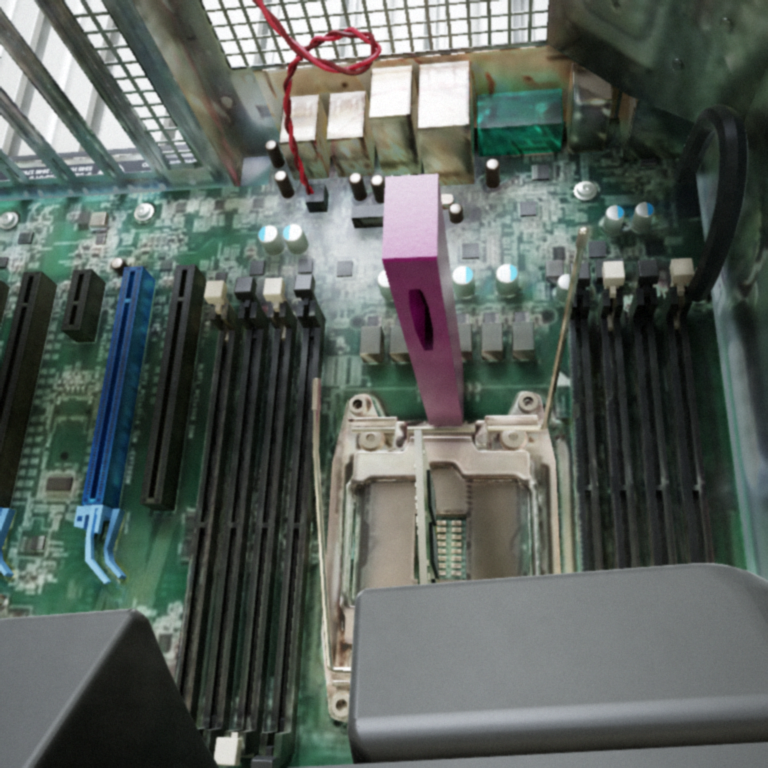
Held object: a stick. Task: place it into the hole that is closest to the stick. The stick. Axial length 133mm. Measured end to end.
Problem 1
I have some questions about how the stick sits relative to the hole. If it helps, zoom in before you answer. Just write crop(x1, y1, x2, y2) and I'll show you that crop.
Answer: crop(220, 200, 640, 620)
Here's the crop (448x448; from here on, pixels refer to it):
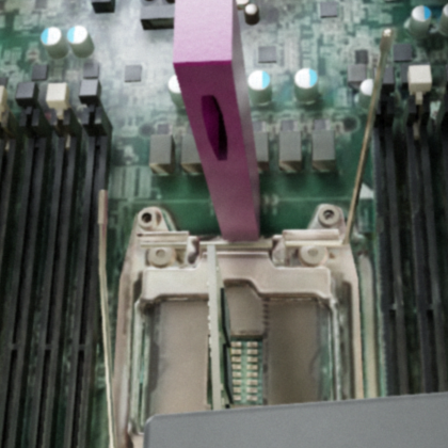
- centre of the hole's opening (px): x=215, y=130
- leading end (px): x=219, y=280
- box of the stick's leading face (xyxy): [206, 244, 229, 311]
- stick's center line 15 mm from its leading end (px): x=222, y=353
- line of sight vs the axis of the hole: 64°
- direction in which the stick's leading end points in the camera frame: [-0.01, -0.86, 0.51]

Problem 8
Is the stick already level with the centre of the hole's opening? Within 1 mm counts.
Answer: no
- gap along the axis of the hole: 35.7 mm
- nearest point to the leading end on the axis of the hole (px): x=212, y=288
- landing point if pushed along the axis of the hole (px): x=221, y=118

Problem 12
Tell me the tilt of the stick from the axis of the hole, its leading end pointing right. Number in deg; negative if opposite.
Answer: -3

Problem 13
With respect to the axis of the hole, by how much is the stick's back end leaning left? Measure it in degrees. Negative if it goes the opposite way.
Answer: -3

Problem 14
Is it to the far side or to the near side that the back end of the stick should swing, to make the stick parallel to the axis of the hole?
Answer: far side

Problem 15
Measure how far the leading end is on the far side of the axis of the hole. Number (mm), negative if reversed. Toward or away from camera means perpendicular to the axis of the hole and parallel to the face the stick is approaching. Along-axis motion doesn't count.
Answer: -5.9

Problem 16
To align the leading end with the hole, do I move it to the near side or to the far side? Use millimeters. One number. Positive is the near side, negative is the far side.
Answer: -5.9

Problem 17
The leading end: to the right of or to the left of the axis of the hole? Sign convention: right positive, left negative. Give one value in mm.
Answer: 1.2

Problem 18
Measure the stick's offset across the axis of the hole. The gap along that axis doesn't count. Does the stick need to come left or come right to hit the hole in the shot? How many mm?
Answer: Left, 1.2 mm
